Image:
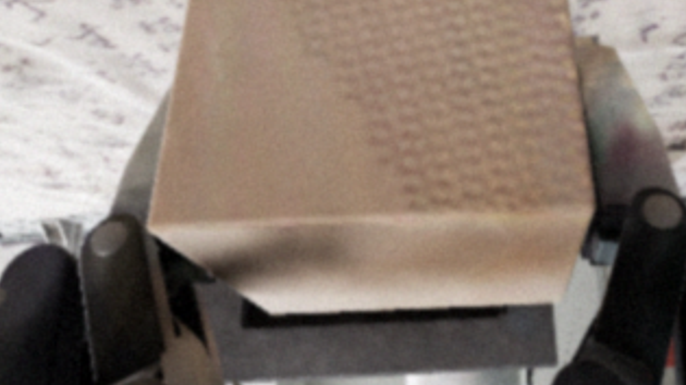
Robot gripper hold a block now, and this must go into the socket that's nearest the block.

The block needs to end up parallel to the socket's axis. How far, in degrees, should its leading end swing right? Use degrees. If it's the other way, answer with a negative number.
-10
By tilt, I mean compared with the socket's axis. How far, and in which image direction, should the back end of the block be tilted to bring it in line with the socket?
10° to the right
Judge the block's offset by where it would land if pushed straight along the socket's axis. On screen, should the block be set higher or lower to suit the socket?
lower
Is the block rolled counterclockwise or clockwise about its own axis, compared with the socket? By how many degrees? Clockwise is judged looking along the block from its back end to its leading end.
1° clockwise
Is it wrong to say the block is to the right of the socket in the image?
No
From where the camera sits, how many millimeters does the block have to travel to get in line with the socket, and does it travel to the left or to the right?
8.3 mm, to the left
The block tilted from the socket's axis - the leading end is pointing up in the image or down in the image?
Down
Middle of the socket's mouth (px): [375, 190]
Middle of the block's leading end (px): [414, 170]
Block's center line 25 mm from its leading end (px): [400, 123]
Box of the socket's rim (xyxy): [240, 71, 507, 329]
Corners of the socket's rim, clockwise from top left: [252, 73], [491, 71], [507, 317], [240, 329]
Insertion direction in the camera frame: [-0.10, 0.33, 0.94]
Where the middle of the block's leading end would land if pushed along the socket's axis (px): [409, 184]
